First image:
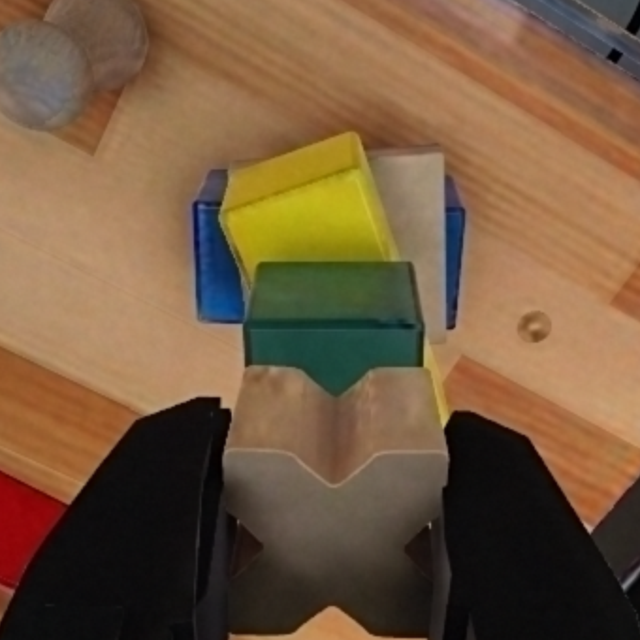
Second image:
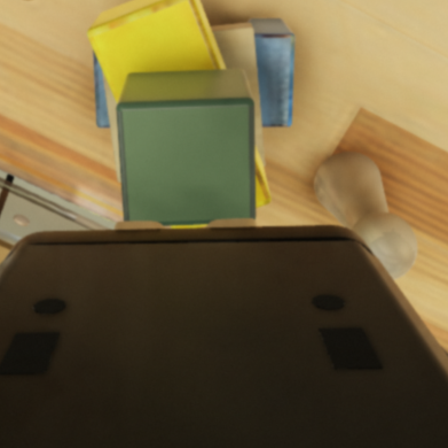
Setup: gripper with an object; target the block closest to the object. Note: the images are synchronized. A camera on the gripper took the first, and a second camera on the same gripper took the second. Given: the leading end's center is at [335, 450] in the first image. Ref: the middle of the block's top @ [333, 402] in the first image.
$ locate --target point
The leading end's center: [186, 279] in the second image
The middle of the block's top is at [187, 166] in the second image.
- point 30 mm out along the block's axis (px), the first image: [332, 502]
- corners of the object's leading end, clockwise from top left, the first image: [241, 363], [431, 366], [422, 531], [245, 527]
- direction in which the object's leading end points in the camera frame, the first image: [0.02, -0.41, 0.91]
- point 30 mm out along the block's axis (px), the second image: [187, 225]
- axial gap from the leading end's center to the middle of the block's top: 31.8 mm
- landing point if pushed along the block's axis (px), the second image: [187, 207]
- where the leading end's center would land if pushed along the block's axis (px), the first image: [336, 350]

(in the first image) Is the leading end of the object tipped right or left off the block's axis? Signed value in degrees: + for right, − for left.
0.3

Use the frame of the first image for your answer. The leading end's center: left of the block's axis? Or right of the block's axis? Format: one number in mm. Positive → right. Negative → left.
0.3

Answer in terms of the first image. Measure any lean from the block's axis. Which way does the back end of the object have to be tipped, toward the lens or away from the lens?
Away from the lens

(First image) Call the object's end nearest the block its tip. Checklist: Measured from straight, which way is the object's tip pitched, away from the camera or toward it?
The tip is pitched 4.4° away from the camera.

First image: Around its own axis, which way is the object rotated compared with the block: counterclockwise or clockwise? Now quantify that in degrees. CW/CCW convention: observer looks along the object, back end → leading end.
1.0° clockwise

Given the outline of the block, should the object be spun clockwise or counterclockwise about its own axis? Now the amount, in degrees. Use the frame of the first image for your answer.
1.0° counterclockwise

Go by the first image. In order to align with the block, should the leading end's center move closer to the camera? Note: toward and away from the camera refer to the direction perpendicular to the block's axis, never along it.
no

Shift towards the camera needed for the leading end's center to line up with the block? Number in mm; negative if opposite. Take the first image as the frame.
-9.7

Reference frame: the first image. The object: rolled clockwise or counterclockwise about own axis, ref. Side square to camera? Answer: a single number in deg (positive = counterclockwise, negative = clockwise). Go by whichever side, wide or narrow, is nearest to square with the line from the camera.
0.3

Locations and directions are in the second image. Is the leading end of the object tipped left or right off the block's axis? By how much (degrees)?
0.4° left
